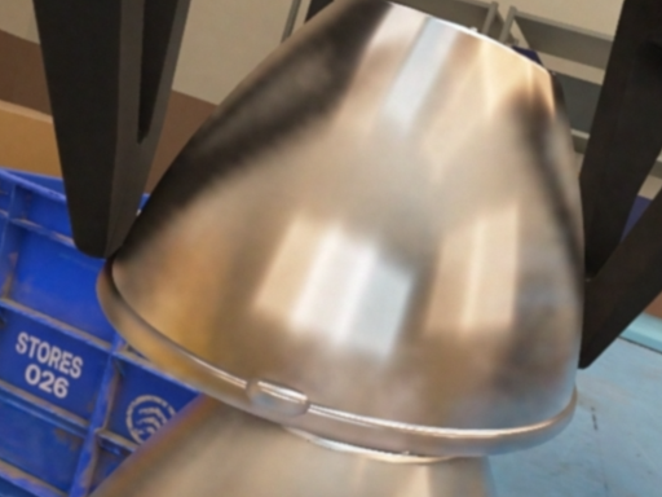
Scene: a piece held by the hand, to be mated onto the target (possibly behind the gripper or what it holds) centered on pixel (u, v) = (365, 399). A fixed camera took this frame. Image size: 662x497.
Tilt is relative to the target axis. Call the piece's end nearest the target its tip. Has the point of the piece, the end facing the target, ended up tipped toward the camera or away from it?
Away from it

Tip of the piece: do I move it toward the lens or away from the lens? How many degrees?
Toward the lens, 7°

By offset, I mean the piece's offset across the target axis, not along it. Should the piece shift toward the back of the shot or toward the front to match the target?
Toward the front

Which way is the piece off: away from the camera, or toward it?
away

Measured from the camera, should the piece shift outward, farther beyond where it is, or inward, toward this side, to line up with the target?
Inward

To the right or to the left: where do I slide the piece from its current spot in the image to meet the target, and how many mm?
To the right, 3.2 mm
